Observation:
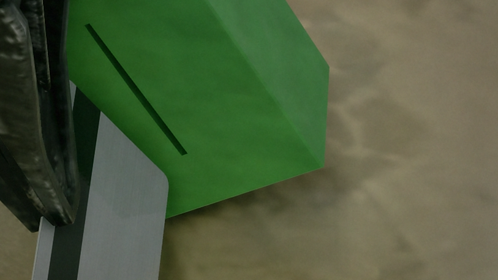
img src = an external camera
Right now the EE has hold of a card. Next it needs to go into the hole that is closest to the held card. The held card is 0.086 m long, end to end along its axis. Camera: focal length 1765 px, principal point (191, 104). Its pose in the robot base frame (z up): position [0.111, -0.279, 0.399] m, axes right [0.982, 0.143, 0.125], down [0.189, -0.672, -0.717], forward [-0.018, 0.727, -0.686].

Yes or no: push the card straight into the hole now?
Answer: No. Tilt the card's back end 2° to the left and 10° toward the viewer, pivoting on its leading end. Move the card 3.4 mm to the right. Then guide it straight in.
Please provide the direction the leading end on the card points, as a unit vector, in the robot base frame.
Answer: [-0.08, 0.98, 0.18]
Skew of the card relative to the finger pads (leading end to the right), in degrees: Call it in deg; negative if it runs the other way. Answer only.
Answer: 0
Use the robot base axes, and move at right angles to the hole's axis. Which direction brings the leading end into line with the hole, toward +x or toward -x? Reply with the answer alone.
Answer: +x
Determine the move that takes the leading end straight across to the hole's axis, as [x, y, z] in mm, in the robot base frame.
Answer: [3.4, 0.2, -0.1]
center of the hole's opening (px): (136, 91)
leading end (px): (117, 129)
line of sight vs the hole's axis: 43°
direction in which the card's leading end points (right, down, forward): [0.08, -0.80, 0.59]
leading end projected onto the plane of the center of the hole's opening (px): (124, 89)
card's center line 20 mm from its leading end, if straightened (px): (108, 180)
